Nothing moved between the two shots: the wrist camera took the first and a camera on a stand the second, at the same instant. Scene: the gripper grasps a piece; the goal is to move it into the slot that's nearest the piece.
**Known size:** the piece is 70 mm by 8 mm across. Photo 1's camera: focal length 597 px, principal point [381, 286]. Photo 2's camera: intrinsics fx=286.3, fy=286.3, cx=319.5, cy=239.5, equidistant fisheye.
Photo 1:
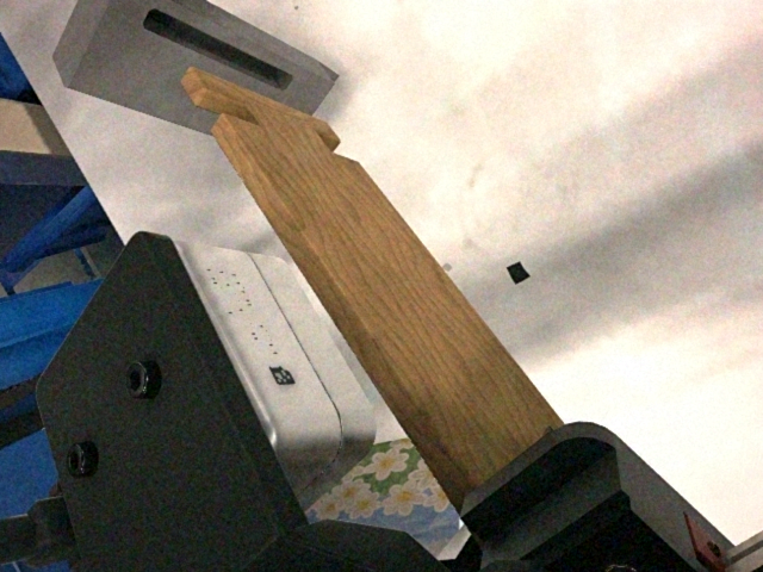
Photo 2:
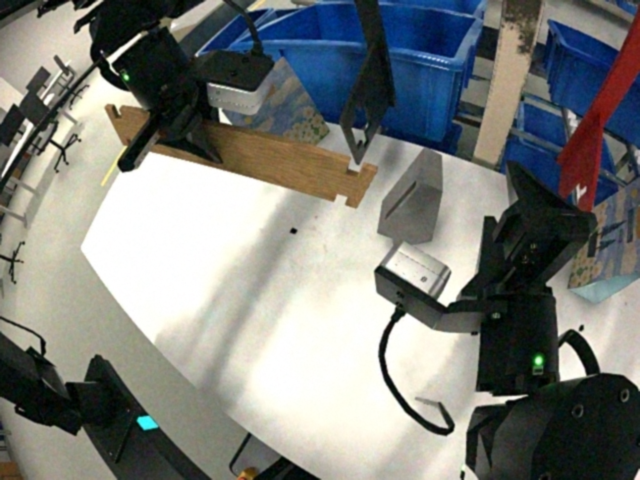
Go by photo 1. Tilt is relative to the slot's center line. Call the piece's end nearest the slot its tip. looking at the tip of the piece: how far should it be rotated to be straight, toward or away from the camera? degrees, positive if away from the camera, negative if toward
+3°
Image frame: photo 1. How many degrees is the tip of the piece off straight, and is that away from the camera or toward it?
3°, toward the camera
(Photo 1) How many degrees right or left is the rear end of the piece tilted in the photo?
2° right.
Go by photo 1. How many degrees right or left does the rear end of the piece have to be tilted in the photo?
2° left.
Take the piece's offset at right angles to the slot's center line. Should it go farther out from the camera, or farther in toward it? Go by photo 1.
Farther out from the camera, 1.7 mm.
